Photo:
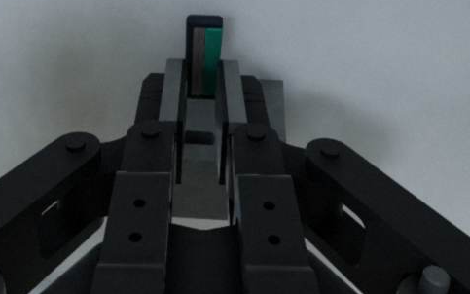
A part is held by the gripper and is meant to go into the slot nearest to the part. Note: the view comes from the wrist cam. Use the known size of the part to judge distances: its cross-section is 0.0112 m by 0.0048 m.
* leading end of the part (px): (200, 94)
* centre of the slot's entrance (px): (198, 137)
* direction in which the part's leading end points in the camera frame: [-0.04, 0.67, 0.74]
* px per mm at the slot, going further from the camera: 2.3
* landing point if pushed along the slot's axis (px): (199, 128)
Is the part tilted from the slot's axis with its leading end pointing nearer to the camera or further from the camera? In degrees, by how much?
1° further
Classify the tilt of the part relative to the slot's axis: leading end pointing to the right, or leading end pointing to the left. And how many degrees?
1° left
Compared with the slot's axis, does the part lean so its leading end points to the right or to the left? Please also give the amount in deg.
1° left
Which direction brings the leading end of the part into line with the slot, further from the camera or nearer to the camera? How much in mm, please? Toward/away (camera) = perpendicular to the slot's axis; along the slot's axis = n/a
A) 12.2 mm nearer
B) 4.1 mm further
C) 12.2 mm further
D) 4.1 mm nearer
D
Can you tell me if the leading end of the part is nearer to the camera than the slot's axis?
no
